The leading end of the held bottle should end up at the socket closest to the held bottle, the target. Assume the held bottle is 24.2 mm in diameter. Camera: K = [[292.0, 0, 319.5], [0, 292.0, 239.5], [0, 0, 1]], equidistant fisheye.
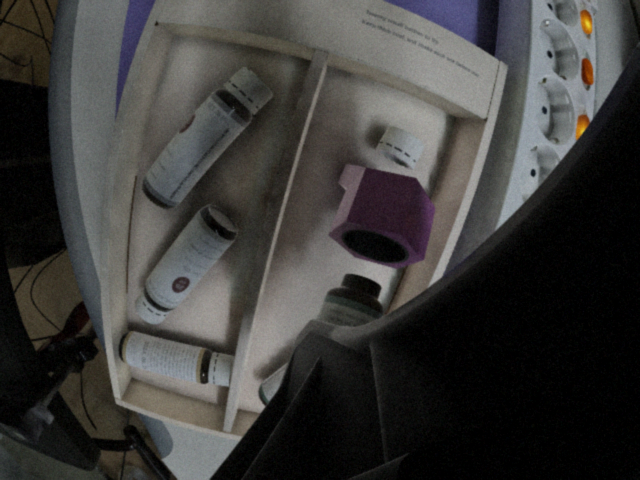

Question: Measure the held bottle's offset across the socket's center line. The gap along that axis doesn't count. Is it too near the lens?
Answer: No
